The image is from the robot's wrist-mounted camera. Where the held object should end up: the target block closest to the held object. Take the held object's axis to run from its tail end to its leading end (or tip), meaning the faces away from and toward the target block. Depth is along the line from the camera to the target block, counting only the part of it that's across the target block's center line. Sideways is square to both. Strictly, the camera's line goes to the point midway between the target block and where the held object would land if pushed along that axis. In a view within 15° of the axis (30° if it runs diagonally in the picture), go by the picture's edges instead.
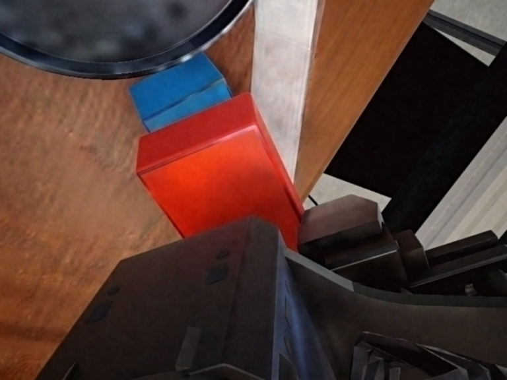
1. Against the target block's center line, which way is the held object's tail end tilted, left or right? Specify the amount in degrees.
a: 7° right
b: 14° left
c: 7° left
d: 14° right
b

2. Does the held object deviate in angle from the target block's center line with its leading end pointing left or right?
Right

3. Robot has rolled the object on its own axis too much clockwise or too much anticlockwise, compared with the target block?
anticlockwise

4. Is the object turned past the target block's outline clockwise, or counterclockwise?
counterclockwise
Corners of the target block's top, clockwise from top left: (139, 120), (225, 75), (283, 207), (215, 244)
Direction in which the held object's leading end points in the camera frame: [-0.12, -0.63, 0.77]
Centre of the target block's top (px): (220, 169)
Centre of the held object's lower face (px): (261, 234)
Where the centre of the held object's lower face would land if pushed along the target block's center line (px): (221, 167)
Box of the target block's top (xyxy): [139, 75, 283, 244]
